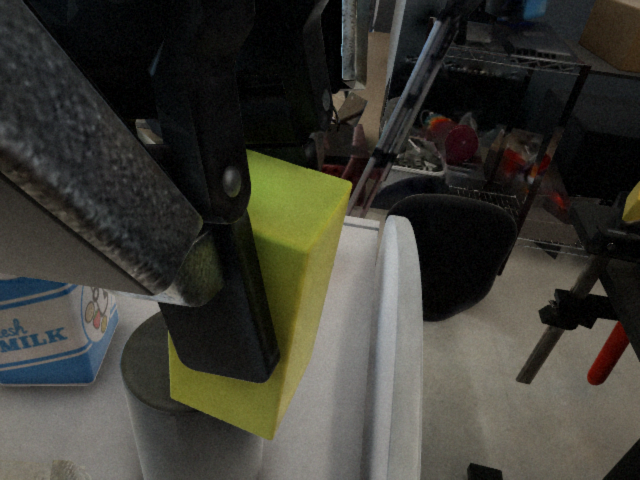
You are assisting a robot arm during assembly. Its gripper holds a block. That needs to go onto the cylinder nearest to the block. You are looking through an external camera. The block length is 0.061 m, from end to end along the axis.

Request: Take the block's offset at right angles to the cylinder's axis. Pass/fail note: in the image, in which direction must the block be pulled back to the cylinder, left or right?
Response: Left

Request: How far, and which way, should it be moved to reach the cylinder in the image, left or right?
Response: 13.9 mm left

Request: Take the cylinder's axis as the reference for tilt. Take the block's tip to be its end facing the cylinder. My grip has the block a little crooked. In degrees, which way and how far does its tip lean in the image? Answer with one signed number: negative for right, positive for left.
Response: 4°

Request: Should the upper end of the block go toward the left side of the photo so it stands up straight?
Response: Yes

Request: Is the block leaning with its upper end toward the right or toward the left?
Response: Its upper end is leaning toward the right.

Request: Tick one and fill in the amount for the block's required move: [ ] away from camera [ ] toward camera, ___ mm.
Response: Away from camera, 14.0 mm

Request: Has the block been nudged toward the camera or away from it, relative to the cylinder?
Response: Toward it
